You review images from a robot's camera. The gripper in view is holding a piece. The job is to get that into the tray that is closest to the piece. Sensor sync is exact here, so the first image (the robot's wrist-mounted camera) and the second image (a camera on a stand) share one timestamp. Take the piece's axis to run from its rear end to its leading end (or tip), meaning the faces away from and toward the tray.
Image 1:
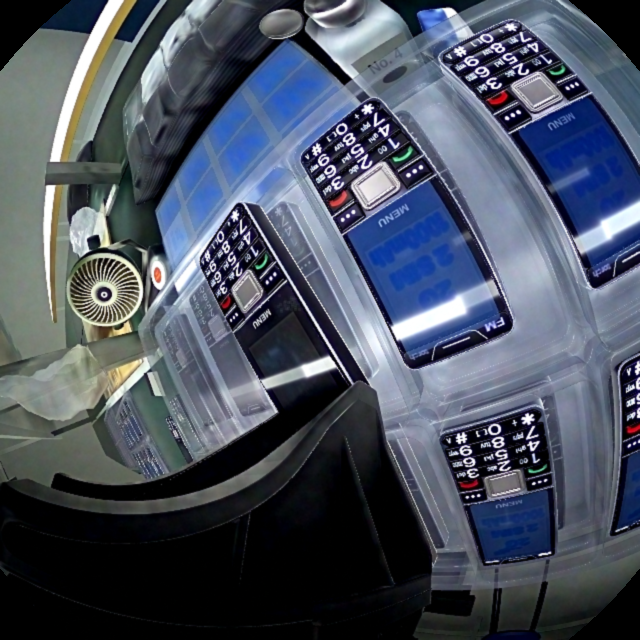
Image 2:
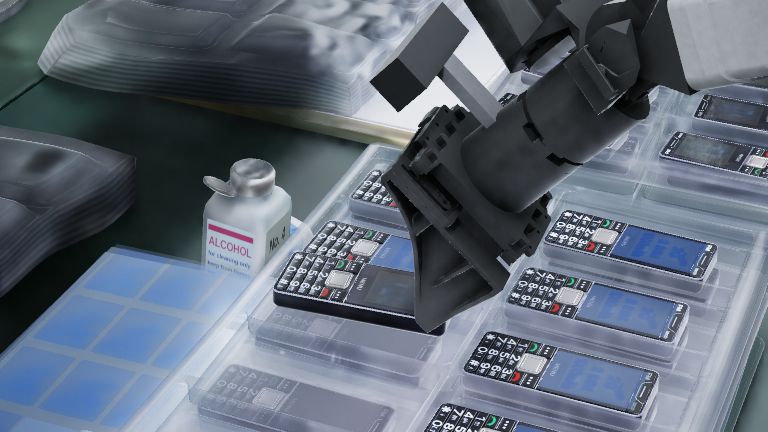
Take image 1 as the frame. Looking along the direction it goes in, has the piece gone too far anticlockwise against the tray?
Yes
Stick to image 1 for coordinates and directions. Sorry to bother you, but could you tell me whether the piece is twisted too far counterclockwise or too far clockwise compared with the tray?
Counterclockwise
